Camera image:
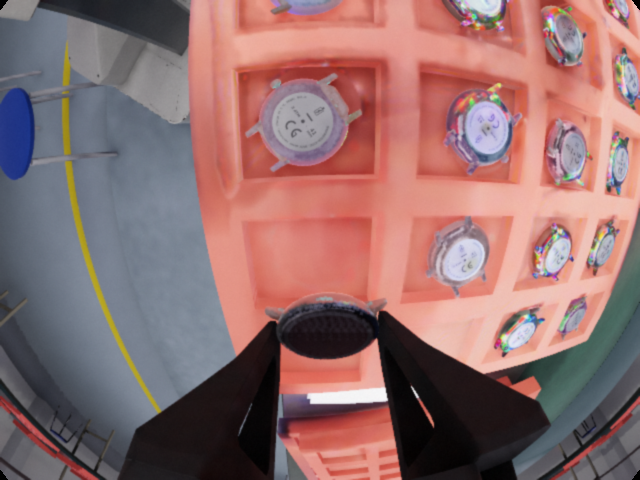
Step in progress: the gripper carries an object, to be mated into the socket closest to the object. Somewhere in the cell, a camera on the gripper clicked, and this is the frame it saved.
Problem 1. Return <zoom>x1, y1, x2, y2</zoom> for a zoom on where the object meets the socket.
<zoom>220, 170, 480, 430</zoom>
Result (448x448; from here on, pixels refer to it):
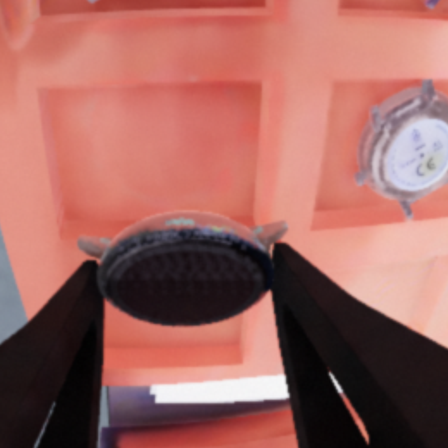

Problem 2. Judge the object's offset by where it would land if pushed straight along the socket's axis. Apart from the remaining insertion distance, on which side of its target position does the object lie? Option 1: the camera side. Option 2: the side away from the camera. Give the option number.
2

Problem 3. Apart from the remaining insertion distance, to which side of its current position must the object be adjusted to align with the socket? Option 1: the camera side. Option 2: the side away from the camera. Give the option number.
1

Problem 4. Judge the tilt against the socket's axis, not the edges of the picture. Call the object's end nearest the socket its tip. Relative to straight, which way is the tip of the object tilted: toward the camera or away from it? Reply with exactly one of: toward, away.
toward

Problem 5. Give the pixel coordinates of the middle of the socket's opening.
[155, 167]

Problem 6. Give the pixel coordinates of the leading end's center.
[184, 254]

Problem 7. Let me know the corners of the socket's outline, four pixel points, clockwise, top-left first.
[34, 86], [271, 79], [260, 235], [60, 239]

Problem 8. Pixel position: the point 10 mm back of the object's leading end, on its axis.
[185, 286]

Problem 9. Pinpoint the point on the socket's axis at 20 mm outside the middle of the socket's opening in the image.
[153, 204]

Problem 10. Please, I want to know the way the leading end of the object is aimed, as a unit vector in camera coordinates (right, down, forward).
[-0.01, -0.60, 0.80]

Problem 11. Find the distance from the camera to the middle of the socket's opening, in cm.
14.4 cm

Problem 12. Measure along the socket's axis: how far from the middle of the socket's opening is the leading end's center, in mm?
33.1 mm

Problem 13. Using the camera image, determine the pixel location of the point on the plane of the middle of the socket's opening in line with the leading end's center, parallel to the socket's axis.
[181, 186]

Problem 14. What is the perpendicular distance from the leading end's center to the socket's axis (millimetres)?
10.5 mm
